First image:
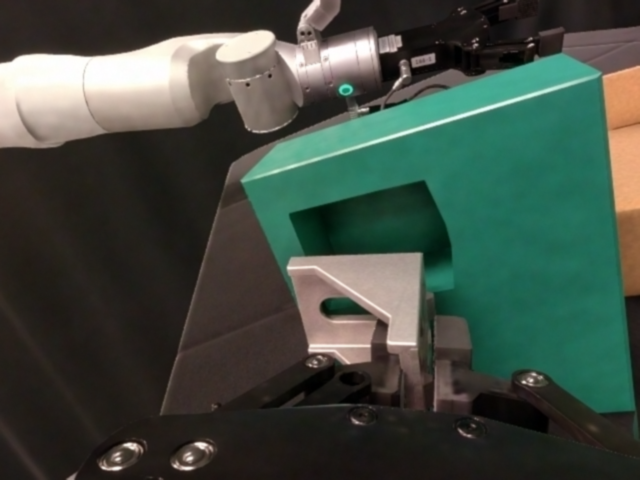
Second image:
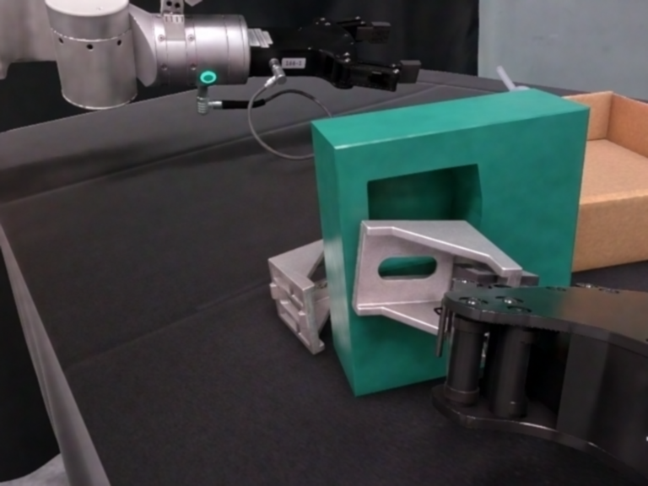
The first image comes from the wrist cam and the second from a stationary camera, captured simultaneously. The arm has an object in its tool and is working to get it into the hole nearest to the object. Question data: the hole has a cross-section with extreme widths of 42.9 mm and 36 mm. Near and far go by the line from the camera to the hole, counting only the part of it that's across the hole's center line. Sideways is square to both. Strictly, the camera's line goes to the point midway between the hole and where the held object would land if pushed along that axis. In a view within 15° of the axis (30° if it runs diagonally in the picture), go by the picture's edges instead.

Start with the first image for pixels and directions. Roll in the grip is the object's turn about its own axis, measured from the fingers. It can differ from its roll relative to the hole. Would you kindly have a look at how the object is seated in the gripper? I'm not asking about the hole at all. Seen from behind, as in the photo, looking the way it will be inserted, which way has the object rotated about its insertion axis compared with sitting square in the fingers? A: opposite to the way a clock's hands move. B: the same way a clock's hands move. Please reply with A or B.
A

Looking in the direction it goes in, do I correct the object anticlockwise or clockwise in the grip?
clockwise

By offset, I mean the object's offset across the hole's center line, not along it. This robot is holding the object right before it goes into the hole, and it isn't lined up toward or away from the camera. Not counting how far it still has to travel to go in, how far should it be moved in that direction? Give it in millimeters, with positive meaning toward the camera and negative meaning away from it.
+17.1 mm

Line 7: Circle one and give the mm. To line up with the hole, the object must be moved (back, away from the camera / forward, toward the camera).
Forward, toward the camera, 17.1 mm

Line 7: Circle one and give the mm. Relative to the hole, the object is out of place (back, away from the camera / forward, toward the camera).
Back, away from the camera, 17.1 mm

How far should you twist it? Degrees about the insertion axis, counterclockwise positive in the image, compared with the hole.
+9.4

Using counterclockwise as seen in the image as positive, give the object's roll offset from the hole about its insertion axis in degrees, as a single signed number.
-9.4

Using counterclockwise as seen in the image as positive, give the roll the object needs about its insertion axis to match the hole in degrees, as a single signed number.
9.4
